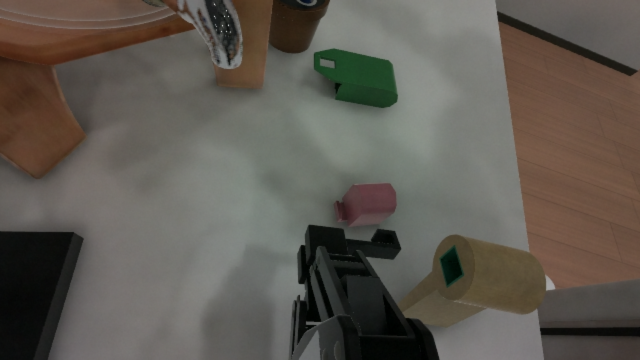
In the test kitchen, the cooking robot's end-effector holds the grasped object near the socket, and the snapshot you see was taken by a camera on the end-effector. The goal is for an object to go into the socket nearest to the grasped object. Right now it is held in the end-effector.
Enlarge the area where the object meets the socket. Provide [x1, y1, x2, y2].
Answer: [290, 140, 480, 330]
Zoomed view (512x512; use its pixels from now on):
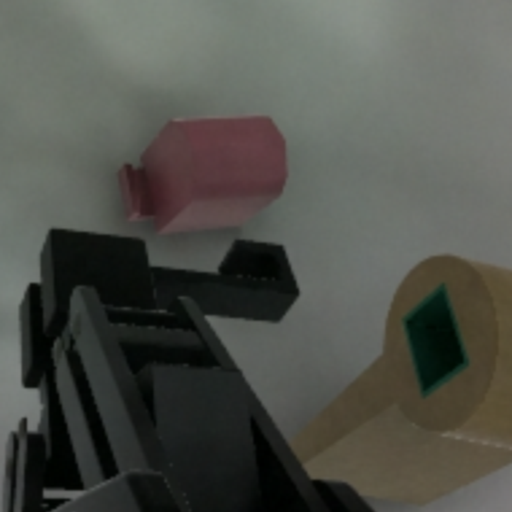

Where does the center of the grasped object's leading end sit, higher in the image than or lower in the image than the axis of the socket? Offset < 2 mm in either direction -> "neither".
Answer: higher

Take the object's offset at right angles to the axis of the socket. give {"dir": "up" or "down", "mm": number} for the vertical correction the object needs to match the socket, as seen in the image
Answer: {"dir": "down", "mm": 5}

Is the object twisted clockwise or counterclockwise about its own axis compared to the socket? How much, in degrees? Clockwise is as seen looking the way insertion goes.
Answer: counterclockwise, 6°
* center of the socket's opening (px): (433, 340)
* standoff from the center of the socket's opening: 37 mm
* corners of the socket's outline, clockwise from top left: (405, 321), (442, 289), (465, 361), (423, 391)
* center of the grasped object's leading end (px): (281, 283)
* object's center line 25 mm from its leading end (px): (167, 270)
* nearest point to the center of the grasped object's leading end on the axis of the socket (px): (273, 304)

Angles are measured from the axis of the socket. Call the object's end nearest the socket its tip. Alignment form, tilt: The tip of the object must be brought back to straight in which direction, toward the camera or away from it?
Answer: The tip must be brought back 4° toward the camera.
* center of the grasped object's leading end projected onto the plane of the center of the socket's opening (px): (442, 319)
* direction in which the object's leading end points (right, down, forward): [0.96, 0.16, 0.24]
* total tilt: 7°
